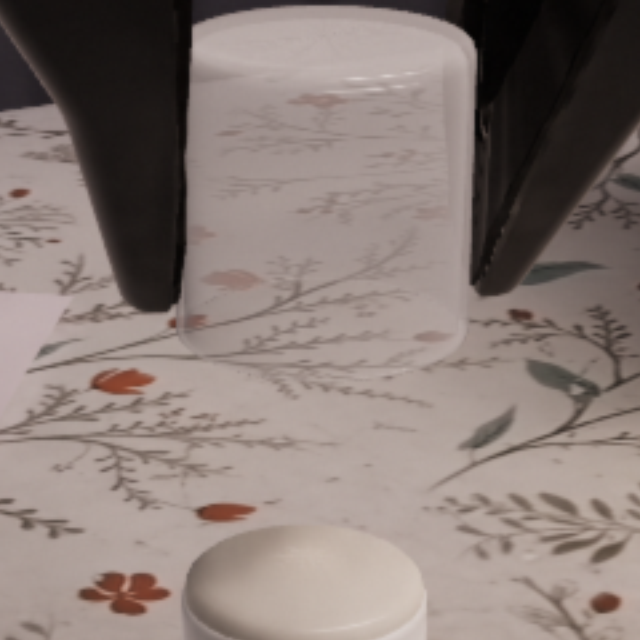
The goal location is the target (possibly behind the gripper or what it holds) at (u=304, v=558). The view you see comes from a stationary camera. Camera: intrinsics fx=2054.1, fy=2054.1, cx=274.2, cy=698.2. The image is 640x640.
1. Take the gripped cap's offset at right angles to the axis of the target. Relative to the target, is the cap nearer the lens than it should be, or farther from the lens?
Farther

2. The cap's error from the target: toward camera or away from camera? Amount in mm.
Away from camera, 1 mm.

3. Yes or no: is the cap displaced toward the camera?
No

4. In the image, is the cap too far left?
No
